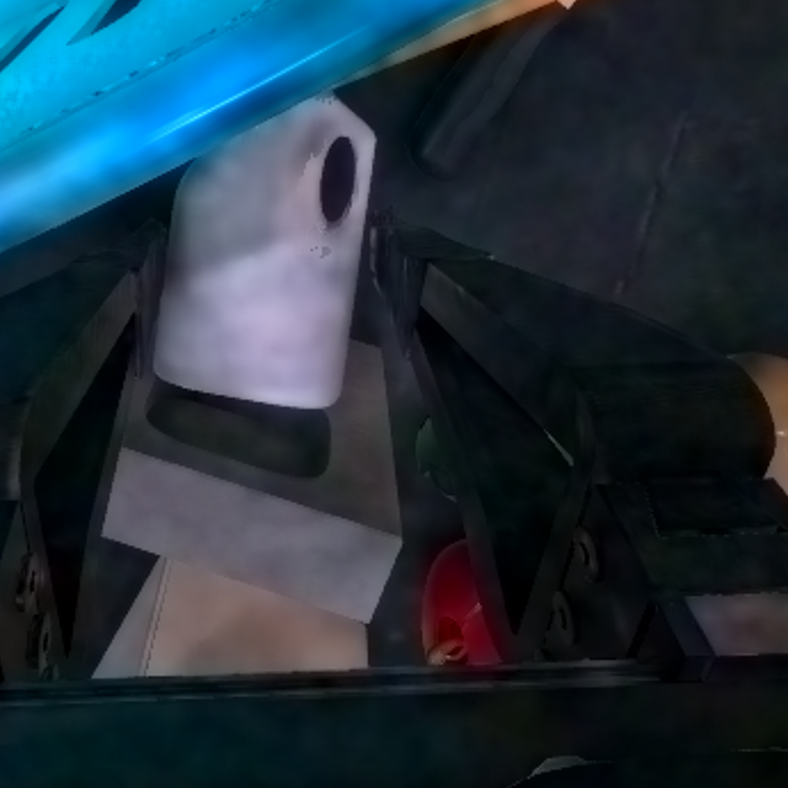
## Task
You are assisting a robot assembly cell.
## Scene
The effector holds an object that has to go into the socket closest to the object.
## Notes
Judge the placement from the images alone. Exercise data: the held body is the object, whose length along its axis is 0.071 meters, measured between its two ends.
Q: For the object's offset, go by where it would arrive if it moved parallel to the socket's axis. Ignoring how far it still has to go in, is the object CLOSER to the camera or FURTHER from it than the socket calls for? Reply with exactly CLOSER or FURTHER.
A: CLOSER

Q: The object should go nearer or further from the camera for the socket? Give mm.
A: Further, 4.2 mm.

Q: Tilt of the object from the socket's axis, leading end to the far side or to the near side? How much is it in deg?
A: 12° to the near side

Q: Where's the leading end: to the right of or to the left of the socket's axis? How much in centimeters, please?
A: 0.11 cm left

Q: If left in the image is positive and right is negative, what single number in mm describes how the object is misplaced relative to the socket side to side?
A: +1.1 mm

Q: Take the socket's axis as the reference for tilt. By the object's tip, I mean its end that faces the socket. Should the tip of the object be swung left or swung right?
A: It should be swung left.

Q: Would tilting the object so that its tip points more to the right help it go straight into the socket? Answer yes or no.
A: no

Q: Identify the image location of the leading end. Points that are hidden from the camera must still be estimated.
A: [248, 376]

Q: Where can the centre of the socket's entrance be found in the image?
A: [240, 414]

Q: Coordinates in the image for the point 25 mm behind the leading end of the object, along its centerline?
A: [263, 267]

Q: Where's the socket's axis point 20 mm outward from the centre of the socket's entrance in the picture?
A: [264, 341]

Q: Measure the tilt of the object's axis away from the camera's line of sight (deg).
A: 69

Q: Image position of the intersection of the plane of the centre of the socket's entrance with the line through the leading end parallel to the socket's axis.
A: [233, 423]
